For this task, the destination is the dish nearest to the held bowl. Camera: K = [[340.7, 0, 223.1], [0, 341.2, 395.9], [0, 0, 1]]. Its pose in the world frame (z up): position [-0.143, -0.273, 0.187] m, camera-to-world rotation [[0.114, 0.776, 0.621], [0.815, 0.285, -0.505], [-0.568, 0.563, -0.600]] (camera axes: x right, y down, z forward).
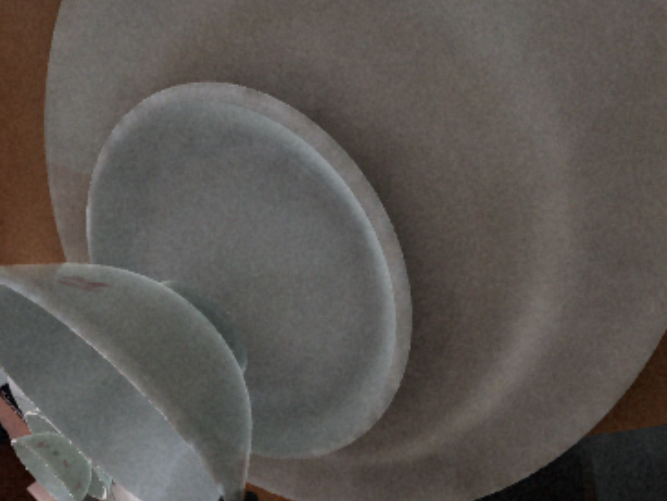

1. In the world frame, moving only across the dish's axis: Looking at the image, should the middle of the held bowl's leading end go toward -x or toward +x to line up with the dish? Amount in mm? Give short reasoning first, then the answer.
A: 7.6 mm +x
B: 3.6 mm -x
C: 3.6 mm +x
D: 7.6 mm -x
Move toward the bottom of the picture ≈ 0.0 mm, along [0.79, 0.61, 0.00]
Move away from the viewer ≈ -5.9 mm, along [0.61, -0.79, 0.00]
x: 0.0 × 0.79 + -5.9 × 0.61 = -3.6 mm
Answer: B
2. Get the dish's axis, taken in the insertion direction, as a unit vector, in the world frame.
[0.00, 0.00, -1.00]
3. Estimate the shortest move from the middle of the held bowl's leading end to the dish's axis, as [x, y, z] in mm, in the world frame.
[-3.6, 4.7, 0.0]
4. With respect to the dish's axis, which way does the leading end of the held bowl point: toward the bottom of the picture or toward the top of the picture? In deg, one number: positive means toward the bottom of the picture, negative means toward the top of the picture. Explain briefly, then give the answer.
Leading end at (197, 335)
50 mm back along its center line: (111, 413)
If it were straight, that would be at (107, 402)
The difference has a component of 11.4 px toward the bottom of the picture
At about 2.91 px/mm, that's 11.4 / 2.91 = 3.9 mm
Its rear end leans asin(3.9 / 50) = 4° that way, so its leading end points toward the top of the picture
Answer: -4
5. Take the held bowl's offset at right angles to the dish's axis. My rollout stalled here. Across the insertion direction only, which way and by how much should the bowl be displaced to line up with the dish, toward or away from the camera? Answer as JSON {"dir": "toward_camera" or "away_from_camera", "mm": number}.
{"dir": "toward_camera", "mm": 5.9}
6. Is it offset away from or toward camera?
Away
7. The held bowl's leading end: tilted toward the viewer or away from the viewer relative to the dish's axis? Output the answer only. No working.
Toward
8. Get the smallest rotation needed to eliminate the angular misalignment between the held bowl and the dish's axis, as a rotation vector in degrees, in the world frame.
[-2, -7, 0]
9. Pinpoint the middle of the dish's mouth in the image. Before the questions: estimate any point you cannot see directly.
(211, 324)
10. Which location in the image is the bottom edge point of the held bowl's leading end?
(235, 380)
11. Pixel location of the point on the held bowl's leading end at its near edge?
(229, 312)
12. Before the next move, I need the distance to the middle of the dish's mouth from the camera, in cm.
14.8 cm
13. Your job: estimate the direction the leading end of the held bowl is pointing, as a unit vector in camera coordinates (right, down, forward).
[0.58, -0.65, 0.50]
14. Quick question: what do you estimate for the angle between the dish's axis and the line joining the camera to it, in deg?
47°
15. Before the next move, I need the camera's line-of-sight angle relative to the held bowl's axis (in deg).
56°
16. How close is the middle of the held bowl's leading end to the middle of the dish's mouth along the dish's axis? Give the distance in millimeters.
4.7 mm
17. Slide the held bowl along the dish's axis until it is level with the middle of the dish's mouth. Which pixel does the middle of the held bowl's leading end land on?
(203, 330)
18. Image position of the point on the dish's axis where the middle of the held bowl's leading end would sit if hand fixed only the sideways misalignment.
(204, 329)
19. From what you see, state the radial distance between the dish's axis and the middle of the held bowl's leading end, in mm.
5.9 mm
